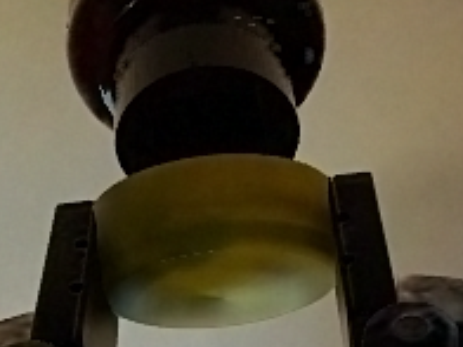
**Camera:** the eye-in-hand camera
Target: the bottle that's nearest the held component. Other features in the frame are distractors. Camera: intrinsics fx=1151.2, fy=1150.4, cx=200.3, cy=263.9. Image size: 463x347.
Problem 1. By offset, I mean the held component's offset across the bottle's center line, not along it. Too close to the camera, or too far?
Too close.
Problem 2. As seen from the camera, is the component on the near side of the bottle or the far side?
near
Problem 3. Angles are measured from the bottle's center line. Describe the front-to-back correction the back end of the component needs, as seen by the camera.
Leaning toward the camera
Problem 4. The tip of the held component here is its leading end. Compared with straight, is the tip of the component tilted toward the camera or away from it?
The tip is tilted 23° toward the camera.
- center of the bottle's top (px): [208, 141]
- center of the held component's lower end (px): [213, 209]
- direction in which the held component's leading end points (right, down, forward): [-0.10, -0.93, 0.36]
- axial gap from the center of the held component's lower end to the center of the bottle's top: 19 mm
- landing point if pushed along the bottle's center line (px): [205, 133]
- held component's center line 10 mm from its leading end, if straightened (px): [217, 253]
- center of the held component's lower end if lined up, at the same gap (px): [216, 217]
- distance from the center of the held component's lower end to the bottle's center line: 2 mm
